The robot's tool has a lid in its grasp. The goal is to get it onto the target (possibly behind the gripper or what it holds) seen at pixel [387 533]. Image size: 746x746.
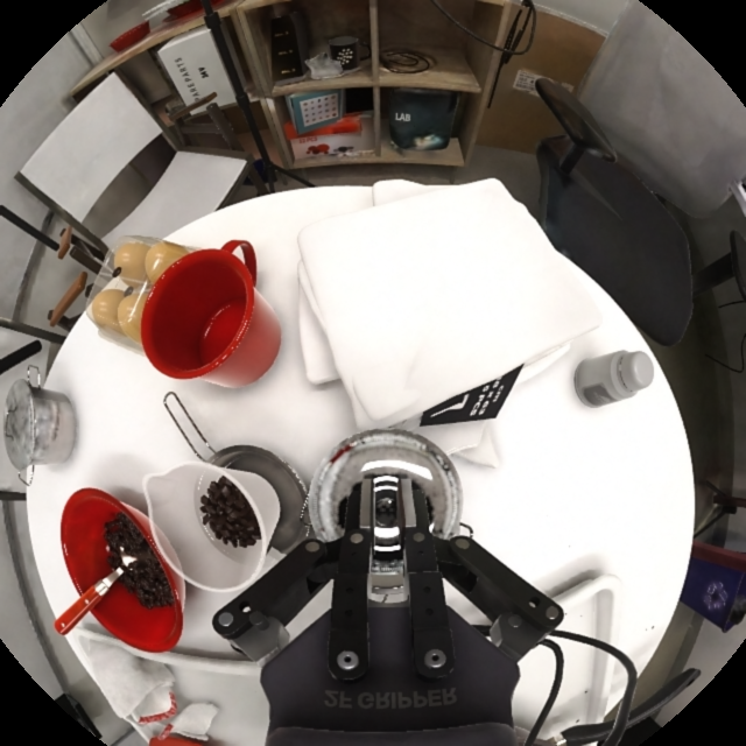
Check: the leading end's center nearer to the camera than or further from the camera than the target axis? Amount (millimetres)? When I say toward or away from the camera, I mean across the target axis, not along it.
Nearer, 23.3 mm
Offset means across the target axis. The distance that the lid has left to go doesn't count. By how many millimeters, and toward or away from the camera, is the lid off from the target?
23.3 mm toward the camera.
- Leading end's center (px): (386, 505)
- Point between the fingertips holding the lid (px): (386, 490)
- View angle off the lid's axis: 14°
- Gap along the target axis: 15.0 mm
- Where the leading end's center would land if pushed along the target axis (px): (385, 499)
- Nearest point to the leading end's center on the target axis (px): (388, 540)
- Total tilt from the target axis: 0°
